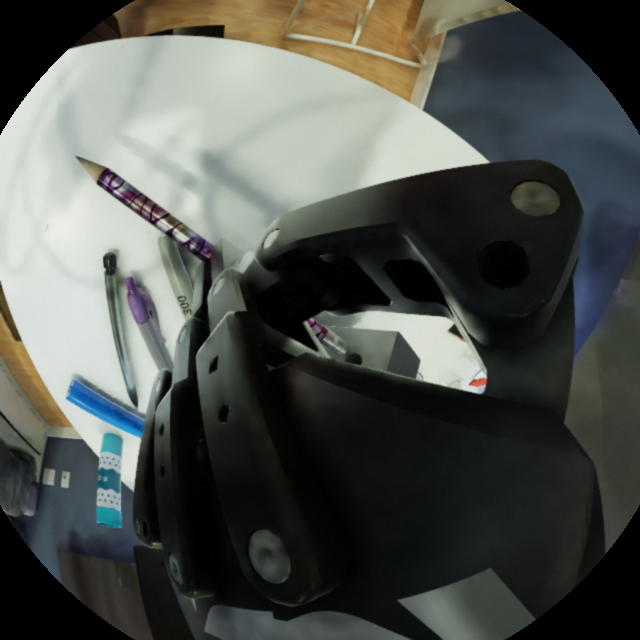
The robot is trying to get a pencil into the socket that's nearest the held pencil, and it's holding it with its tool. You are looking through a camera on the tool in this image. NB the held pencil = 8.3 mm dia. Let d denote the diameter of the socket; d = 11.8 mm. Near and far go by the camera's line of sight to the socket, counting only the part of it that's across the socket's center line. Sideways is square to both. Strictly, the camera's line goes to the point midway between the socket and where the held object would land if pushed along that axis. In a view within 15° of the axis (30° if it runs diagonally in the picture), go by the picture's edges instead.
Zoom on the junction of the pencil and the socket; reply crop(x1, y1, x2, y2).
crop(280, 300, 380, 400)
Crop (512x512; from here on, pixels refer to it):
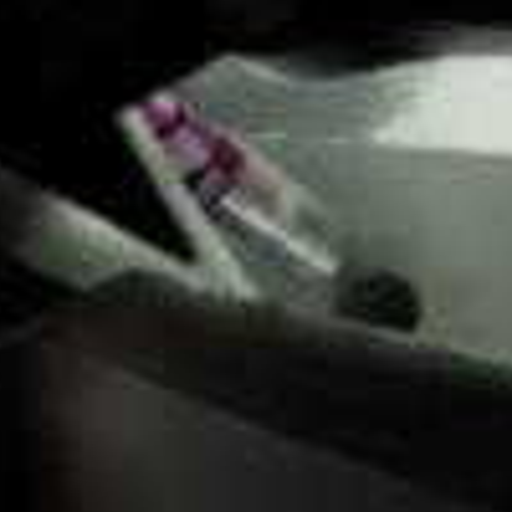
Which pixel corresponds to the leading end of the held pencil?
[326, 251]
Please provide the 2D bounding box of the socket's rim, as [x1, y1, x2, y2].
[325, 271, 420, 373]
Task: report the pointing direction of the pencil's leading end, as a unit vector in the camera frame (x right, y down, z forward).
[0.66, 0.49, 0.56]
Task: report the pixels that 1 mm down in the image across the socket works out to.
9.2
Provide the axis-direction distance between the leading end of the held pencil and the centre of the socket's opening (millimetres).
3.3
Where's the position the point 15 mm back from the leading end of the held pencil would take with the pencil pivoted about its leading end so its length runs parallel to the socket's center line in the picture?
[250, 193]
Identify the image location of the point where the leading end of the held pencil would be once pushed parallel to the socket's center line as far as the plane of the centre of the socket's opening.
[341, 263]
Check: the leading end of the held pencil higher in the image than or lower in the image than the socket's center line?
higher
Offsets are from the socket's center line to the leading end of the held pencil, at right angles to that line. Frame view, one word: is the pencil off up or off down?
up
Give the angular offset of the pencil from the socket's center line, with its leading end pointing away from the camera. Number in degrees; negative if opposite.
-7
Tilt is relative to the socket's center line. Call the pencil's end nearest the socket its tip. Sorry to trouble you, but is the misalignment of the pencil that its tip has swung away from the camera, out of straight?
No
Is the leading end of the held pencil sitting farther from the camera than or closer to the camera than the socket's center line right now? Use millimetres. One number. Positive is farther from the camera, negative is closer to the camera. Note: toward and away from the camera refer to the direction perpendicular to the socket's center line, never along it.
8.5
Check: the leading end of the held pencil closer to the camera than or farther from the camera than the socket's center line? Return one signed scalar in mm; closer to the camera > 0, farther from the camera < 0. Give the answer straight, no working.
-8.5
